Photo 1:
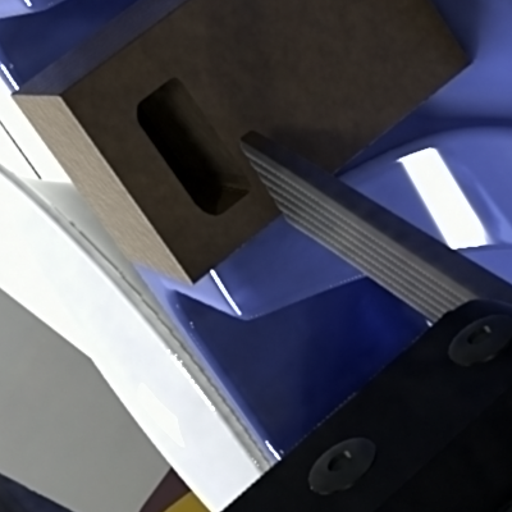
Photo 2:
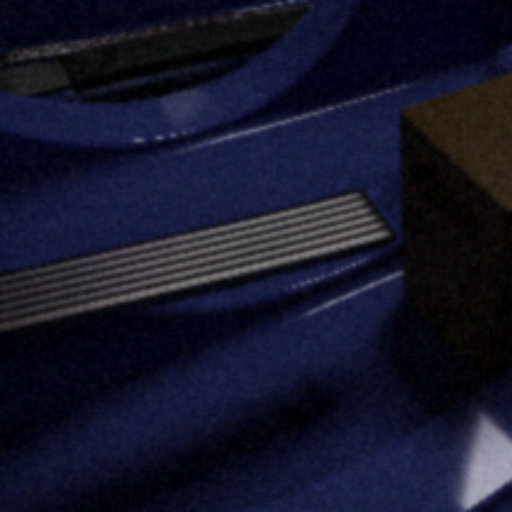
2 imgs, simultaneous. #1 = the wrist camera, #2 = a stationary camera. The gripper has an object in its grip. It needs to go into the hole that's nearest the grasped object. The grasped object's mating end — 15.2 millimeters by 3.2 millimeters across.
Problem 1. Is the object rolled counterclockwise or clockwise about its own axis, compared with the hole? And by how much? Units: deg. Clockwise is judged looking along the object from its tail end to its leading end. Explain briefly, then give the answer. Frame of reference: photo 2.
Across its leading end, its midline runs from (363, 190) to (399, 238)
Matched to the hole, that would run from (363, 191) to (399, 237)
So it's rolled about 1° clockwise
Answer: 1° clockwise
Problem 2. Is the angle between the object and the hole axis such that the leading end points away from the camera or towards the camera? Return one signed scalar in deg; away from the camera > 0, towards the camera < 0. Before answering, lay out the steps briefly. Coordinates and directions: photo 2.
If it were straight, the object would be seen about 69° from end-on
It's seen about 68° from end-on
Its tail end leans 69 - 68 = 1° towards the camera, so its leading end points away from the camera
Answer: 1
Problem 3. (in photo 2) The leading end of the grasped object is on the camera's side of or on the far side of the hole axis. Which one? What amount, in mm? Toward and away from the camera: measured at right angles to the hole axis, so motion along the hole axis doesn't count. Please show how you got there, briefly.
Photo 2: leading end at (381, 213), hole at (445, 201)
Photo 1: leading end at (269, 176), hole at (192, 149)
Let g be the gap along the axis, d the offset away from photo 2's camera, and s the offset downward in photo 2
s ≈ -2.7 mm
In photo 2 it looks 12.6 mm out along the axis: 0.9 g + 0.44 d = 12.6
In photo 1 it looks 11.1 mm out along the axis: 0.31 g + 0.95 d - 0.03 s = 11.1
Solving: g = 9.9 mm, d = 8.4 mm
Answer: 8.4 mm to the far side
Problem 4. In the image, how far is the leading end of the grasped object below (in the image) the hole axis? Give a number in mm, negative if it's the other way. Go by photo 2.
-2.7
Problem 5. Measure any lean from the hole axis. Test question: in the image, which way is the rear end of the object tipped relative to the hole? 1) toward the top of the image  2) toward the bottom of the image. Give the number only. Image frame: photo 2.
1
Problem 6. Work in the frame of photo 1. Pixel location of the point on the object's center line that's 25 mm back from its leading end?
(331, 216)
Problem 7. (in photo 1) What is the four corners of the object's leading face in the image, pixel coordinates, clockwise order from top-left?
(233, 138), (250, 127), (303, 213), (287, 224)
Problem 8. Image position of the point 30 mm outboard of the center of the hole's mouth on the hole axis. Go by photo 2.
(301, 263)
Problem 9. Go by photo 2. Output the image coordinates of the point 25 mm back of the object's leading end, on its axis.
(249, 246)
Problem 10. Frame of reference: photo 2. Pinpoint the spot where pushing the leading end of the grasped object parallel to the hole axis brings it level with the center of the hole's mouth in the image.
(423, 195)
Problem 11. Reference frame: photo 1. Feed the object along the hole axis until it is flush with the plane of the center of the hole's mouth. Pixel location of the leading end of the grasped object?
(245, 172)
